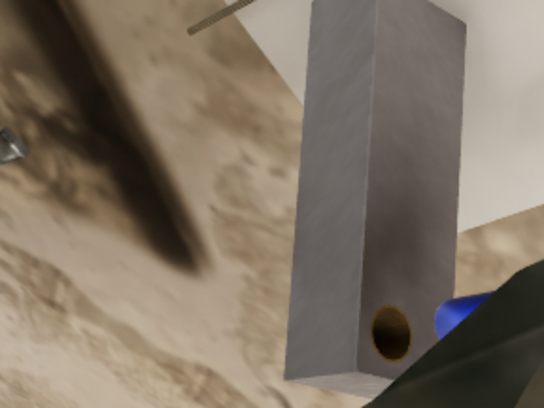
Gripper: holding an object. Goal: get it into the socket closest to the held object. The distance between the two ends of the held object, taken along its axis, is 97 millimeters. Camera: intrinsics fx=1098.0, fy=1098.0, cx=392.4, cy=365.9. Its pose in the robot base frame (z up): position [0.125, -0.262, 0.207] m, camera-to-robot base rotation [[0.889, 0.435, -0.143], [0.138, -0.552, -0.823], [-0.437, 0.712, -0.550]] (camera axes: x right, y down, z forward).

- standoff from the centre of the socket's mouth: 12.0 mm
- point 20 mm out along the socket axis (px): x=466, y=322
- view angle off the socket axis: 46.9 degrees
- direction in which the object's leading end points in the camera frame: [-0.72, 0.11, 0.69]
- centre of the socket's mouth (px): x=391, y=333

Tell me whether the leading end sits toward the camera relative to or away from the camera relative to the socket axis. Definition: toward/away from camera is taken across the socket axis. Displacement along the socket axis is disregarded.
away

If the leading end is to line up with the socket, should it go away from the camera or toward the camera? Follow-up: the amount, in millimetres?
2.7 mm toward
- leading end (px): x=443, y=325
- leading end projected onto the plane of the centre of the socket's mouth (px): x=400, y=331

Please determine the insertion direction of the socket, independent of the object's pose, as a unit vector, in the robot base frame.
[-0.70, -0.71, 0.00]

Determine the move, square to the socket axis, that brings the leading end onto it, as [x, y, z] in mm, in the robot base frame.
[-1.1, 1.1, 2.3]

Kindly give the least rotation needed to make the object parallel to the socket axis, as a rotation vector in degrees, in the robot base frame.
[1, -1, -1]
